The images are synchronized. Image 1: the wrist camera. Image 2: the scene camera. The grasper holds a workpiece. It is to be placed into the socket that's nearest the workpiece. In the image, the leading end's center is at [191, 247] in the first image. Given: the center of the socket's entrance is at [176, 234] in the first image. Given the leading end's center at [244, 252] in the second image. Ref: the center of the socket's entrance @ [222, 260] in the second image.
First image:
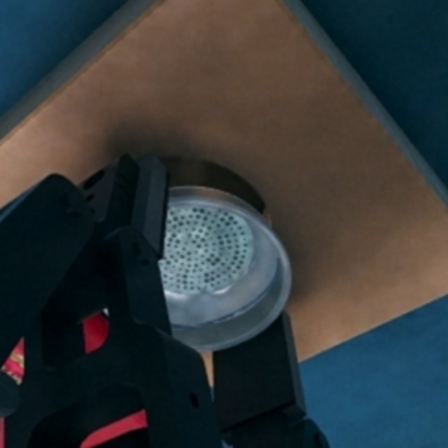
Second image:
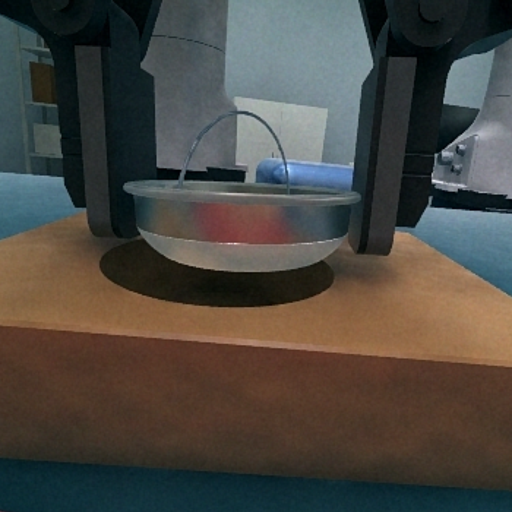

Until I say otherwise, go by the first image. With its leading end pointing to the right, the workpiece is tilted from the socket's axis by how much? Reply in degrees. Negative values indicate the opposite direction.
0

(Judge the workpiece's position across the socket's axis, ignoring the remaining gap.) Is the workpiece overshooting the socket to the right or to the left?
right

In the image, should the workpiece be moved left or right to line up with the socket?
Left

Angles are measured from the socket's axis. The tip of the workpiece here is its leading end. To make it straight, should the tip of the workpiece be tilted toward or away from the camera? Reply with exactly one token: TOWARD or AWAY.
TOWARD

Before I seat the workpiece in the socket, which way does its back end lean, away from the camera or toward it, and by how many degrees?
Toward the camera, by 4 degrees.

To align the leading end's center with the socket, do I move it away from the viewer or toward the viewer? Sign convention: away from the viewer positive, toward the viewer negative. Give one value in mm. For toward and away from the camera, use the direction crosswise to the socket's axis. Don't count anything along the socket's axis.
-2

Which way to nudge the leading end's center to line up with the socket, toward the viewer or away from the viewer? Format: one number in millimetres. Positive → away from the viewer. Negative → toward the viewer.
-2

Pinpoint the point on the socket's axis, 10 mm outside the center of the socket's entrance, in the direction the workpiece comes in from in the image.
[174, 259]

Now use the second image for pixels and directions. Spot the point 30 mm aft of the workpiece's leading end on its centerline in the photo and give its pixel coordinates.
[247, 117]

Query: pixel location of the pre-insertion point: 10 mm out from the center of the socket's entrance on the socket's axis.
[225, 218]

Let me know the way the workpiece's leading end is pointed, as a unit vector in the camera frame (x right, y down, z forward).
[-0.05, 0.97, 0.24]

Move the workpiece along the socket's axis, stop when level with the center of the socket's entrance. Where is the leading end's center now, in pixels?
[243, 260]

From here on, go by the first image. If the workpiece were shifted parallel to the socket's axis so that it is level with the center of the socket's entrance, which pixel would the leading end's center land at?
[191, 242]

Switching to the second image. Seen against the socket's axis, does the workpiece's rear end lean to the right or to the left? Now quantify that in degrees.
Left, 3°

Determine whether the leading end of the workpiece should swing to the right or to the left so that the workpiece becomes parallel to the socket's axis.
Left
